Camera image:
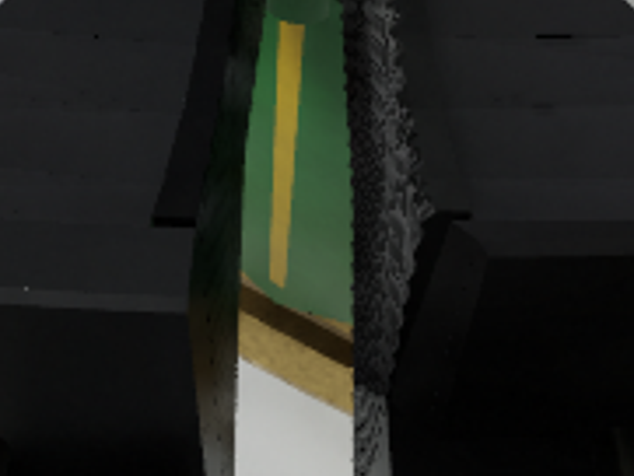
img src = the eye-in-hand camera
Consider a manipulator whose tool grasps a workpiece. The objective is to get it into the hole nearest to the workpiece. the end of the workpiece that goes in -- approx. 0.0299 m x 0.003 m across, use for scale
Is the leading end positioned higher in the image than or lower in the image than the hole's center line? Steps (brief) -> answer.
Leading end at (280, 297), hole at (278, 314)
Gap along the axis ≈ 8.3 mm
Pushed straight in, it lands at (280, 301)
Its miss has a component of 13.2 px toward the top of the picture
Scale that way ≈ 5.26 px/mm
Offset = 13.2 / 5.26 = 2.5 mm
=> higher
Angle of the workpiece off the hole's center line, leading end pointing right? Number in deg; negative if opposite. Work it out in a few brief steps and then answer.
Leading end at (280, 297)
50 mm back along its center line: (286, 199)
If it were straight, that would be at (280, 266)
The difference has a component of 5.7 px right
At about 7.11 px/mm, that's 5.7 / 7.11 = 0.8 mm
Its rear end leans asin(0.8 / 50) = 1° that way, so its leading end points left
=> -1
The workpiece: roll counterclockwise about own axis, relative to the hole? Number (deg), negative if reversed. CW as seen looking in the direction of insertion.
-4
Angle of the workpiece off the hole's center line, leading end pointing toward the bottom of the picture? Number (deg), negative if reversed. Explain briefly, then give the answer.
Leading end at (280, 297)
50 mm back along its center line: (286, 199)
If it were straight, that would be at (280, 266)
The difference has a component of 67.7 px toward the top of the picture
At about 6.76 px/mm, that's 67.7 / 6.76 = 10.0 mm
Its rear end leans asin(10.0 / 50) = 12° that way, so its leading end points toward the bottom of the picture
=> +12
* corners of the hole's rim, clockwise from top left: (208, 257), (366, 342), (351, 369), (192, 283)
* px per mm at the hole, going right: 5.6
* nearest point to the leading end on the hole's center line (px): (278, 310)
